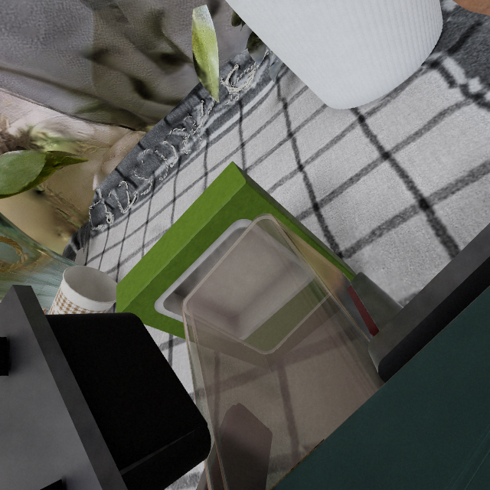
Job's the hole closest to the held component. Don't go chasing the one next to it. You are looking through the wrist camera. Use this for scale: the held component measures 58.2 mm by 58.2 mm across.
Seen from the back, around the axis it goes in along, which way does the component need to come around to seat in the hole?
Clockwise
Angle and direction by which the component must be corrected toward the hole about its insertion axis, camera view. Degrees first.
2° clockwise
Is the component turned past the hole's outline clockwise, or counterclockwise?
counterclockwise
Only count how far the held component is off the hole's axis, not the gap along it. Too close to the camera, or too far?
Too close.
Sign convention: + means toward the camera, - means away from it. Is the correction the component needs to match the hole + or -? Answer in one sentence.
The correction is -.
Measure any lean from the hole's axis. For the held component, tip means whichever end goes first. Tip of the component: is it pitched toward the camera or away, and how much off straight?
Away, 11°
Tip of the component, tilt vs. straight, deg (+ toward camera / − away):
-11°
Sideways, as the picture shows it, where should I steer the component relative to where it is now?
Further left
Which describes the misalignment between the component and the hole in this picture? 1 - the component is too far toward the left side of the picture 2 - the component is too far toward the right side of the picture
2
